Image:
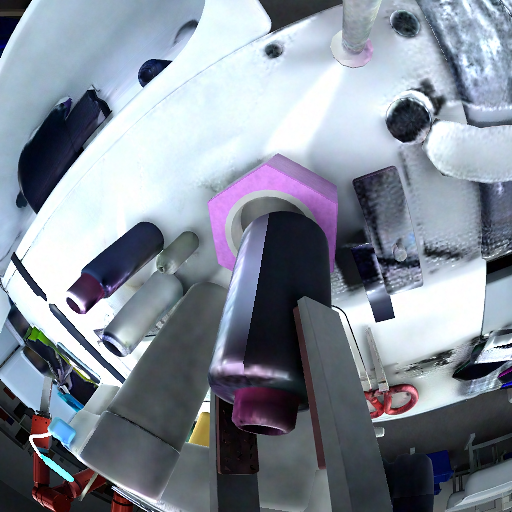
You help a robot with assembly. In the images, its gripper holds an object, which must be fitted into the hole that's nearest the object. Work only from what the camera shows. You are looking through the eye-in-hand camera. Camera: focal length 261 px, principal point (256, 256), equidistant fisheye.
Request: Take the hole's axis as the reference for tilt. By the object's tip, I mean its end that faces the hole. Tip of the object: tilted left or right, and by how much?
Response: Left by 9°
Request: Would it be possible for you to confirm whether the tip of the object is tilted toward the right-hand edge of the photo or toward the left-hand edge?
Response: It is tilted toward the left-hand edge.
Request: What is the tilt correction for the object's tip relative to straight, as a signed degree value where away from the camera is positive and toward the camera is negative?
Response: +5°
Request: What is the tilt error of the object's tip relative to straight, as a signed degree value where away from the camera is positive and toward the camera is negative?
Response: -5°
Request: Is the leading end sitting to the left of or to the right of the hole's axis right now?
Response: right
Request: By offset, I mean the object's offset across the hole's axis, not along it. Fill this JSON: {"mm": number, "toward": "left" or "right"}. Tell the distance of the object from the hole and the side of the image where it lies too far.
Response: {"mm": 10.1, "toward": "right"}
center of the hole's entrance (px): (271, 237)
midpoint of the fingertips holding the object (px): (269, 340)
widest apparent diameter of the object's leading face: 82 px
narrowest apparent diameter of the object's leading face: 67 px
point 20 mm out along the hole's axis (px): (263, 252)
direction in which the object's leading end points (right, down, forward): [0.14, -0.62, 0.77]
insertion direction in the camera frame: [0.26, -0.51, 0.82]
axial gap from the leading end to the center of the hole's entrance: 6.8 mm
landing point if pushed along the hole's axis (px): (286, 241)
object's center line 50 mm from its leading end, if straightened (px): (265, 298)
